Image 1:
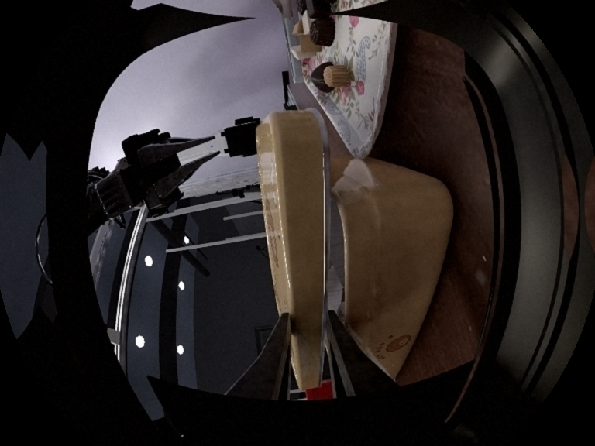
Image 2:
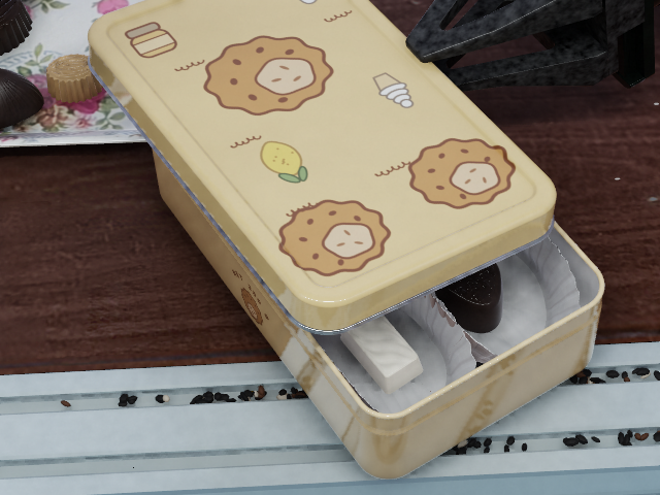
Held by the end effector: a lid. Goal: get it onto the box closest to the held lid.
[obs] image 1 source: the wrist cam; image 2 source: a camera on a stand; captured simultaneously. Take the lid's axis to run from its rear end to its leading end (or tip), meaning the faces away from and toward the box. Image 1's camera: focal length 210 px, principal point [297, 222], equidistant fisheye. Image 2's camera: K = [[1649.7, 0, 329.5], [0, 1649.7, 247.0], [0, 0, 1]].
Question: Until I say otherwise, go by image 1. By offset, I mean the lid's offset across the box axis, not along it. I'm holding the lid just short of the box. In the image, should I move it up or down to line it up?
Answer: down
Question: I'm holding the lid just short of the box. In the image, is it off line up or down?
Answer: up
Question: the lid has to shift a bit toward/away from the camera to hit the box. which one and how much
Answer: away, 13 mm
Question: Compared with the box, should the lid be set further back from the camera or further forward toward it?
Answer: Further back
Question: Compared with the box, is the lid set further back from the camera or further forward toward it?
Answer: Further forward
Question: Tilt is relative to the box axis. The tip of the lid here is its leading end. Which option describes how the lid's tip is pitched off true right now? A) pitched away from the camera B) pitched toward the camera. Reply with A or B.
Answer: A
